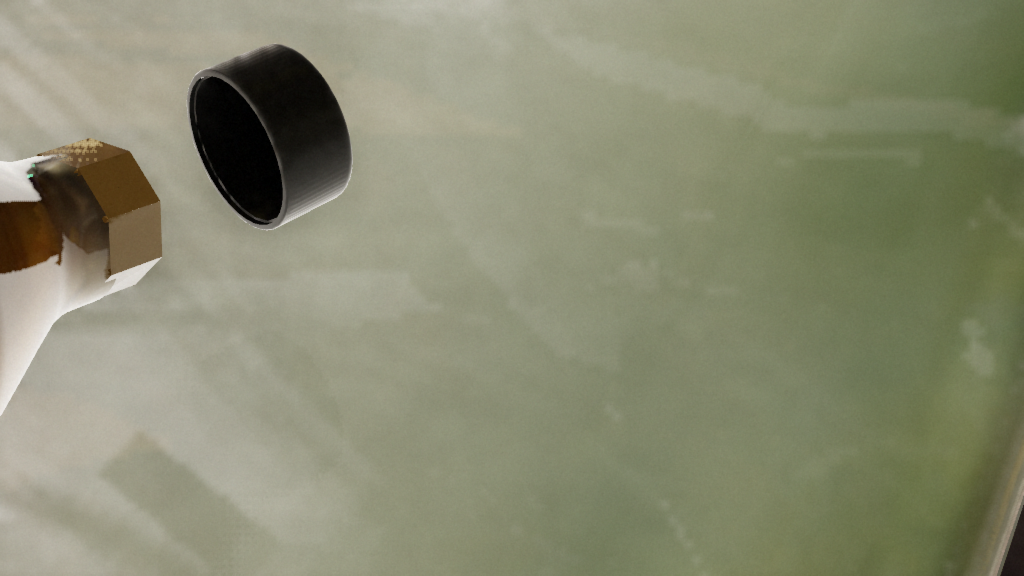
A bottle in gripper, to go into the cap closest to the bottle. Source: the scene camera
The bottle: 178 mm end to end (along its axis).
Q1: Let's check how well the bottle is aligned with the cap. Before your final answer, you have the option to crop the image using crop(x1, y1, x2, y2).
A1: crop(0, 0, 520, 520)
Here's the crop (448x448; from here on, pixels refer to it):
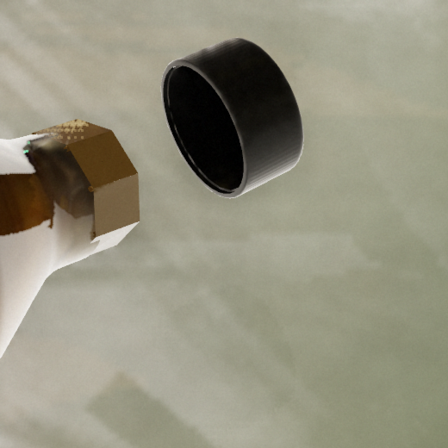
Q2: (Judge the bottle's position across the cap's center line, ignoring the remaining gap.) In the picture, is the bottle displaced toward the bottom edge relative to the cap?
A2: Yes
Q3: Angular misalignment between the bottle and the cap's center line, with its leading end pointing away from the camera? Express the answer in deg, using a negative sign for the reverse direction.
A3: +16.2
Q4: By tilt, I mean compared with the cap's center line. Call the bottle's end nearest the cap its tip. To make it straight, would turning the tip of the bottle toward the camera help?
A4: Yes
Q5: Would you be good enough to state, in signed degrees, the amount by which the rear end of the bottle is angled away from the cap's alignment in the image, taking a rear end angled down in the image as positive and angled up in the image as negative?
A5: -4.8°
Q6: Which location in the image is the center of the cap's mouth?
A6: (204, 130)
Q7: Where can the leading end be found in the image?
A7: (97, 182)
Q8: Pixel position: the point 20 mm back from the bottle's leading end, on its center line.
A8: (18, 207)
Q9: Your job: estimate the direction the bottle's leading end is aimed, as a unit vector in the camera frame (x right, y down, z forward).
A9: [0.63, -0.27, 0.73]
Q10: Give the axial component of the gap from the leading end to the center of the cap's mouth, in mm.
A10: 25.9 mm
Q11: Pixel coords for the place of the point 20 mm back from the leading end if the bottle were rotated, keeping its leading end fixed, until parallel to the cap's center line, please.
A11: (9, 221)
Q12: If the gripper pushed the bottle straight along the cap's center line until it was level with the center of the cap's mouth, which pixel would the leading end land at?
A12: (206, 133)
